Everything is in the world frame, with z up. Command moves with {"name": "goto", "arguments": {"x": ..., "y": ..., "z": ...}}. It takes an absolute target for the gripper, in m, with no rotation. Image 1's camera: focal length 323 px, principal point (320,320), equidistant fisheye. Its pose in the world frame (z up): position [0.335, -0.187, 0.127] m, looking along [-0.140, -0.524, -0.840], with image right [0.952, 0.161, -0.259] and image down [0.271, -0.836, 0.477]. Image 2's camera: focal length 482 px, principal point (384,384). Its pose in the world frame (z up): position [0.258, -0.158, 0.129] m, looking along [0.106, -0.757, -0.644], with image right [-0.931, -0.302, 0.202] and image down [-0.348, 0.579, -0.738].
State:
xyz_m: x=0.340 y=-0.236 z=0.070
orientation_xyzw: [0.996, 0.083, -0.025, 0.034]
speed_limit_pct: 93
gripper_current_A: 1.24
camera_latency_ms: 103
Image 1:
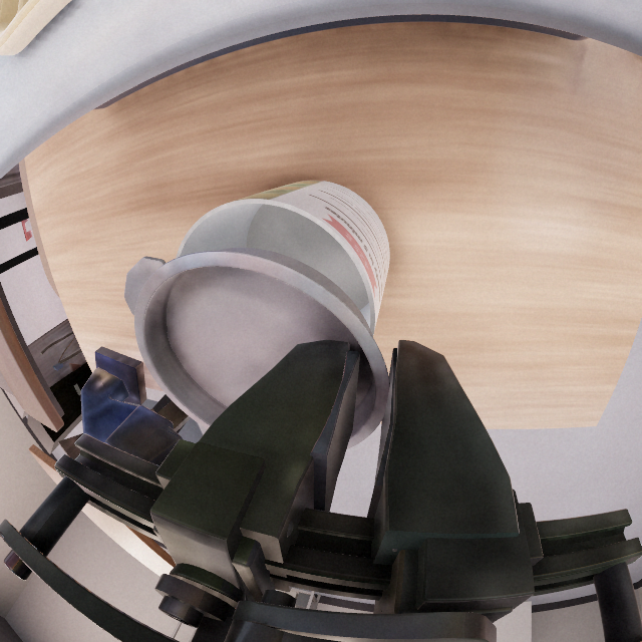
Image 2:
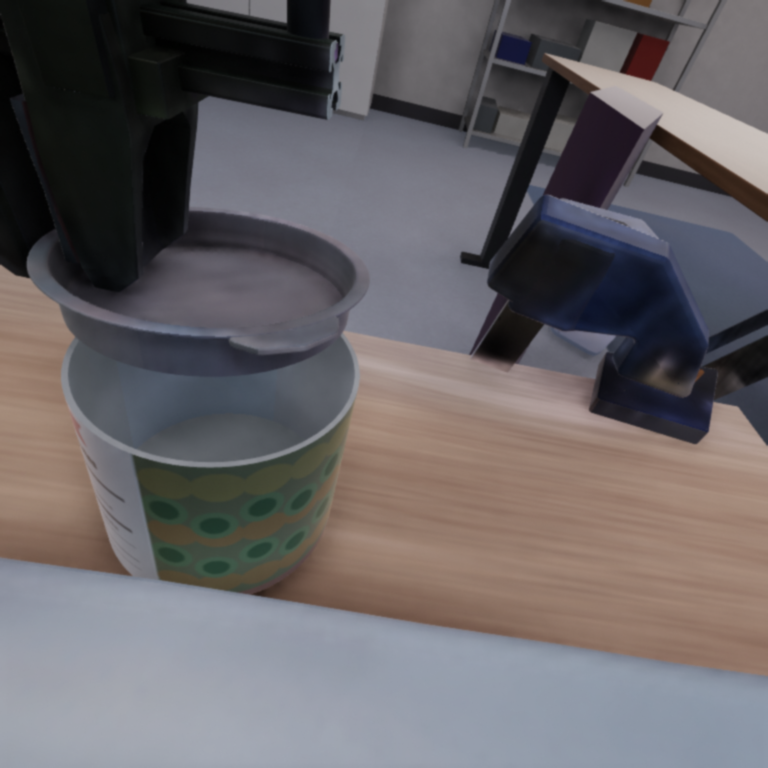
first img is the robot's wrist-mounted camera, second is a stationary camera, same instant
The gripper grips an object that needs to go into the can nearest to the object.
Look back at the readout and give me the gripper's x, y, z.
x=0.340 y=-0.236 z=0.070
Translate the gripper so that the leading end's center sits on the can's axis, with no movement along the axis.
{"name": "goto", "arguments": {"x": 0.335, "y": -0.230, "z": 0.070}}
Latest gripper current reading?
1.24 A
